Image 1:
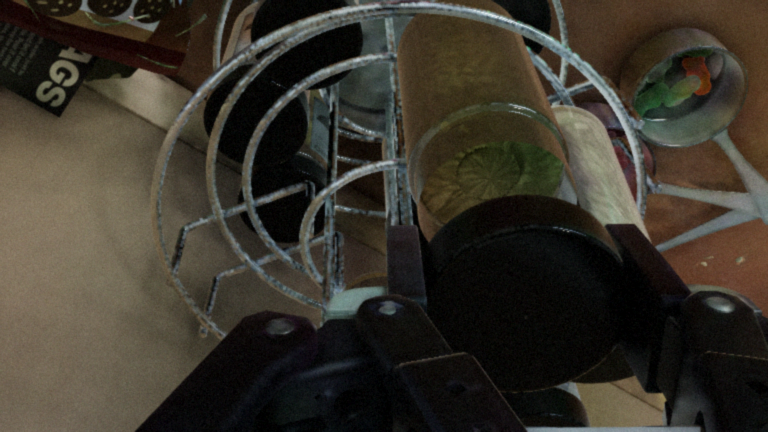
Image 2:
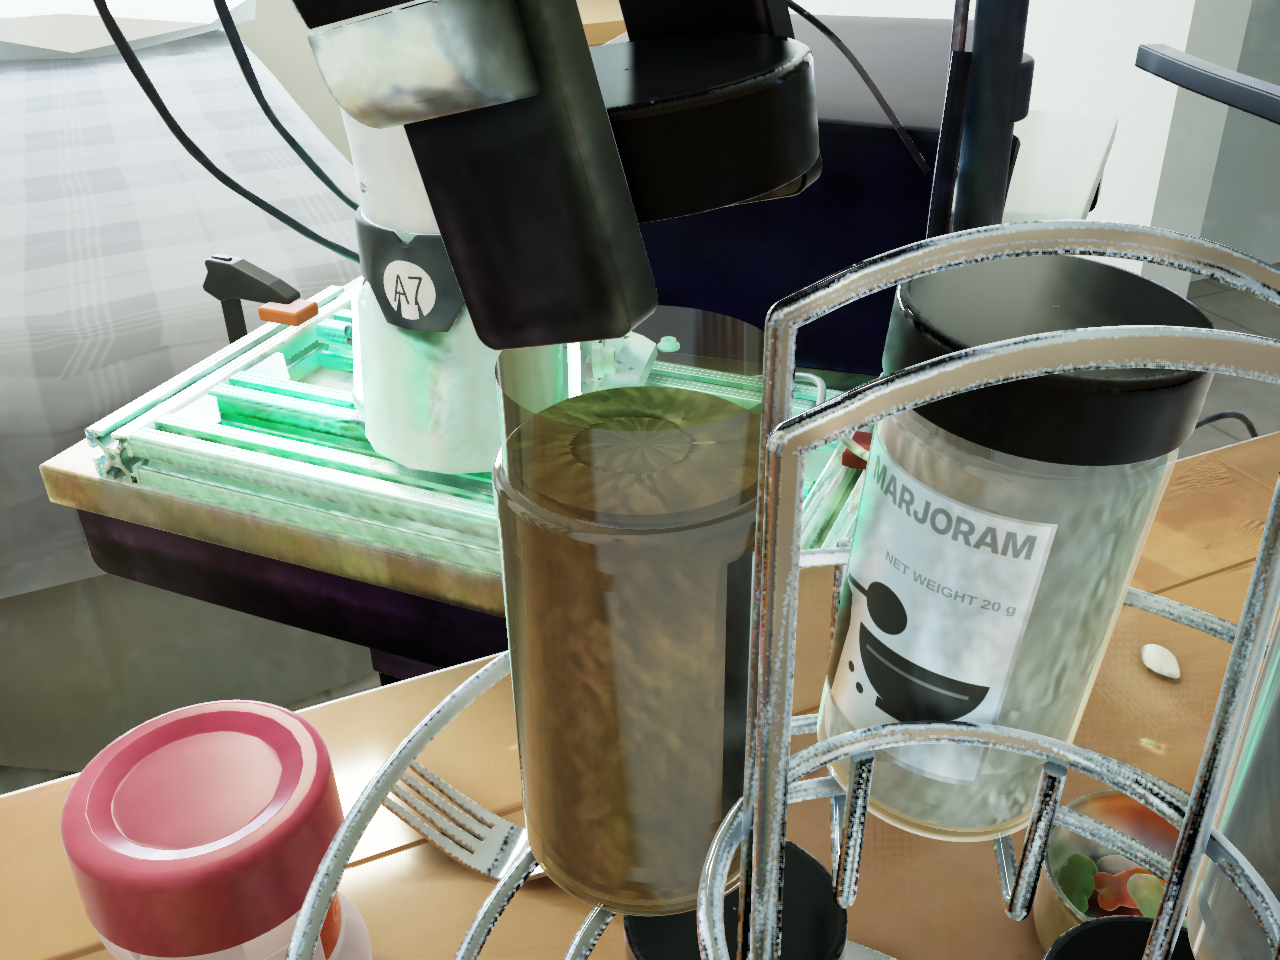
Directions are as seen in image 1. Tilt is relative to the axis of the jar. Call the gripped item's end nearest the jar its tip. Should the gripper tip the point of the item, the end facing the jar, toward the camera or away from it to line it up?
Toward the camera

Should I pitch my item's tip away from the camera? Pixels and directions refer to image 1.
No.

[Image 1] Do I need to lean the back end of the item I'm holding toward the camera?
No.
